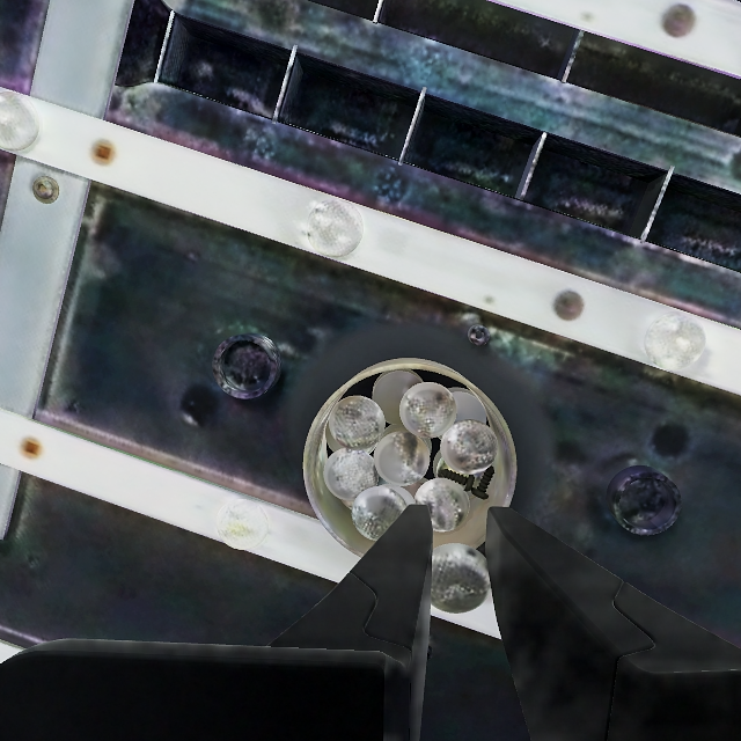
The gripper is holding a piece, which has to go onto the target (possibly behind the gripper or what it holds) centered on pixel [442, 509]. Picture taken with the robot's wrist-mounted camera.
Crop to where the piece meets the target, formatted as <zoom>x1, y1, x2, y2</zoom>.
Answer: <zoom>380, 450, 550, 620</zoom>
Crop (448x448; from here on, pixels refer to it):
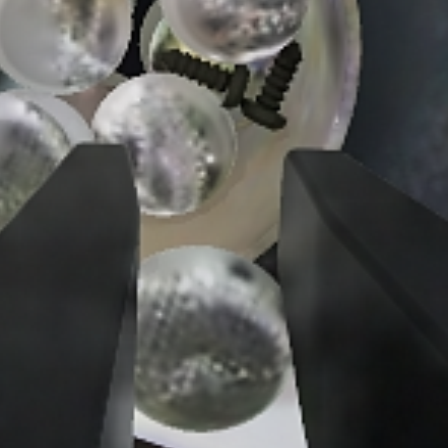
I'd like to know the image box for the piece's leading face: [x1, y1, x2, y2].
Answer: [99, 243, 296, 418]
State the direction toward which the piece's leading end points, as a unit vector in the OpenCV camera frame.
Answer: [0.07, -0.22, 0.97]
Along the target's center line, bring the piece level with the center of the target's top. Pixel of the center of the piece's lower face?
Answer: (169, 158)
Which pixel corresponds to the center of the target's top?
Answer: (164, 157)
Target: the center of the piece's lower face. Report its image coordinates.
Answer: (197, 332)
